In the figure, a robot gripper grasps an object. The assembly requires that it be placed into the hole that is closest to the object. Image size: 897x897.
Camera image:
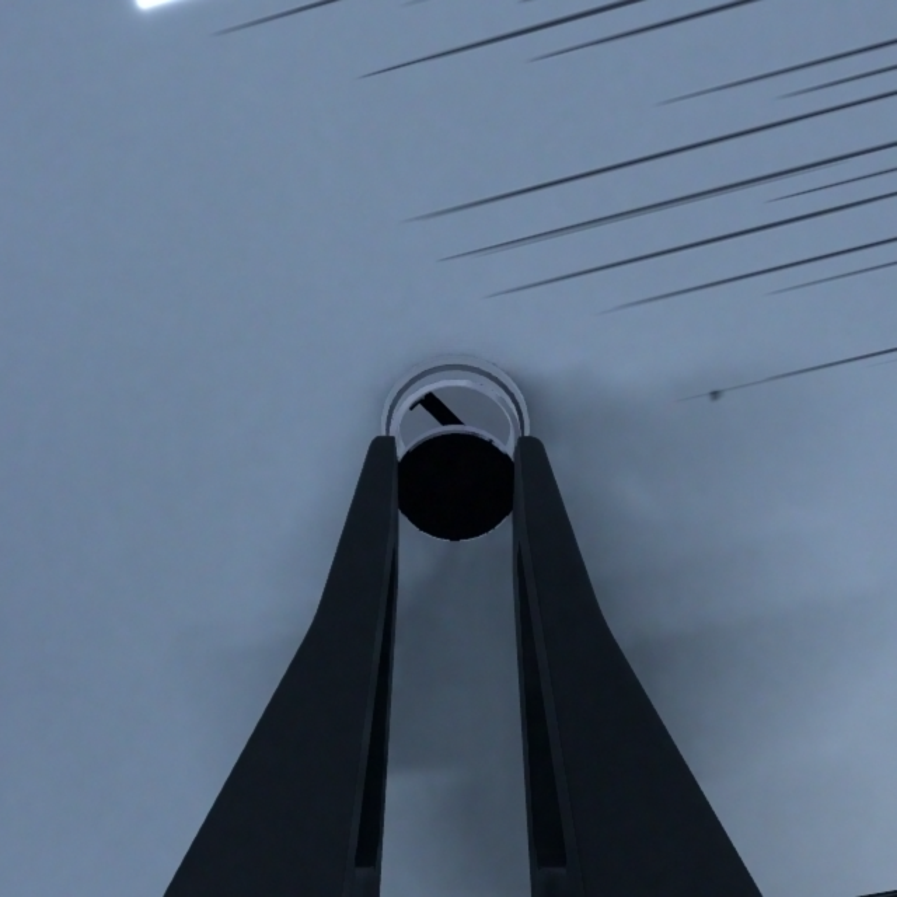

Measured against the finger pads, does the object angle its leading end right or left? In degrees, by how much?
0°
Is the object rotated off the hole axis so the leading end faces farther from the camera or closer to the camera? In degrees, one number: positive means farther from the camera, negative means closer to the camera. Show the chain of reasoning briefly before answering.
If it were straight, the object would be seen about 26° from end-on
It's seen about 27° from end-on
Its tail end leans 27 - 26 = 1° farther from the camera, so its leading end points closer to the camera
=> -1
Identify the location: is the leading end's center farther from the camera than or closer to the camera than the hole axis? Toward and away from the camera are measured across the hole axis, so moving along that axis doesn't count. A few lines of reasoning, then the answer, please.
Leading end at (455, 479), hole at (454, 441)
Gap along the axis ≈ 28.3 mm
Pushed straight in, it lands at (456, 413)
Its miss has a component of 27.8 px closer to the camera
Scale that way ≈ 4.8 px/mm
Offset = 27.8 / 4.8 = 5.8 mm
=> Closer
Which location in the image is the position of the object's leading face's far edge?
(455, 532)
